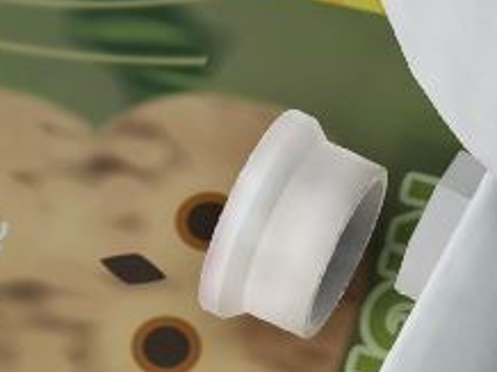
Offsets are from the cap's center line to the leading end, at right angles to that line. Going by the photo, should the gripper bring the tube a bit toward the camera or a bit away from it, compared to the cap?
A bit away from the camera, 9.9 mm.
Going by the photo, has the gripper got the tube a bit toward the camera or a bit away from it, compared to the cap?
A bit toward the camera, 9.9 mm.
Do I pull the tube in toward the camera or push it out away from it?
Push it out away from the camera, 9.9 mm.
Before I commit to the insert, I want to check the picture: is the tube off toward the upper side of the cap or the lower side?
It's off toward the upper side in the picture.
